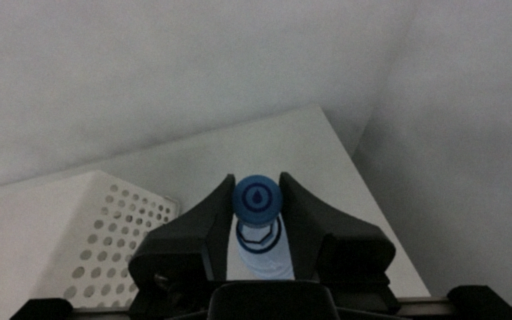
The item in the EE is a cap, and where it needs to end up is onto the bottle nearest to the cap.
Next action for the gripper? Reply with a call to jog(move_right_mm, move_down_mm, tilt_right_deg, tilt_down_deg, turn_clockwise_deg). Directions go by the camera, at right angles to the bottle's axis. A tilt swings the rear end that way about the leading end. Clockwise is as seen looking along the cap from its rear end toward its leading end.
jog(-2.7, 11.1, -13, -4, 0)

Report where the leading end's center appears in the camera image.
(256, 203)

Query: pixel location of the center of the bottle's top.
(254, 222)

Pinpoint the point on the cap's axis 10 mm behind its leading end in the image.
(257, 198)

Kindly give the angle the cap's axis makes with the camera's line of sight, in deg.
16.4°

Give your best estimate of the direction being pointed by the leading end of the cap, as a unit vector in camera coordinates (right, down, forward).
[-0.01, 0.52, 0.85]

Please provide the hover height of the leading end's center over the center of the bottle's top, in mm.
4 mm

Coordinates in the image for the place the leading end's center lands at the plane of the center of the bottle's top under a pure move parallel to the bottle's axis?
(258, 205)

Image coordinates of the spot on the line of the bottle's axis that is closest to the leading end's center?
(252, 221)
